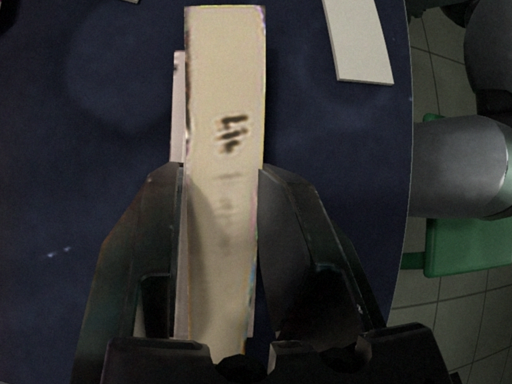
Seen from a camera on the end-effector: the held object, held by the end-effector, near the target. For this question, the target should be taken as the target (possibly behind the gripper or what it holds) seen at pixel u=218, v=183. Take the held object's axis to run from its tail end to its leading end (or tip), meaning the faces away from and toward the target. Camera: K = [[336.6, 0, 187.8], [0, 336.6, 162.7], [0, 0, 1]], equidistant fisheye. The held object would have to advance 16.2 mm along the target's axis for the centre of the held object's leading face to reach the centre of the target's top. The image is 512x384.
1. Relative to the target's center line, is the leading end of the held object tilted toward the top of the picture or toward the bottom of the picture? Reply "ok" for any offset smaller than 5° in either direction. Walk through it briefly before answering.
Leading end at [221, 182]
10 mm back along its center line: [225, 180]
If it were straight, that would be at [227, 178]
The difference has a component of 1.4 px toward the bottom of the picture
At about 3.6 px/mm, that's 1.4 / 3.6 = 0.4 mm
Its tail end leans asin(0.4 / 10) = 2° that way, so its leading end points toward the top of the picture
So: ok
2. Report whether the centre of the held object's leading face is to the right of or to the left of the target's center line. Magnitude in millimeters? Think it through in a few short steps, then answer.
Leading end at [221, 182], target at [218, 183]
Gap along the axis ≈ 16.2 mm
Pushed straight on, it lands at [214, 186]
Its miss has a component of 4.2 px to the left
Scale that way ≈ 2.8 px/mm
Offset = 4.2 / 2.8 = 1.5 mm
So: Left, 1.5 mm
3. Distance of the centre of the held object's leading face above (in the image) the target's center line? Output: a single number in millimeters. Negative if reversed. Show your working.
Leading end at [221, 182], target at [218, 183]
Gap along the axis ≈ 16.2 mm
Pushed straight on, it lands at [214, 186]
Its miss has a component of 3.3 px toward the bottom of the picture
Scale that way ≈ 2.81 px/mm
Offset = 3.3 / 2.81 = 1.2 mm
So: -1.2
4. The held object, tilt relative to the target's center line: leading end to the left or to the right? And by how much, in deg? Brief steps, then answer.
Leading end at [221, 182]
10 mm back along its center line: [225, 180]
If it were straight, that would be at [227, 178]
The difference has a component of 1.6 px to the left
At about 3.56 px/mm, that's 1.6 / 3.56 = 0.4 mm
Its tail end leans asin(0.4 / 10) = 2° that way, so its leading end points to the right
So: Right, 2°
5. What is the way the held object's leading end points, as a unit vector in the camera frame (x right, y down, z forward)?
[-0.01, 0.11, 0.99]
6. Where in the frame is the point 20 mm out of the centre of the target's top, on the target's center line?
[228, 177]
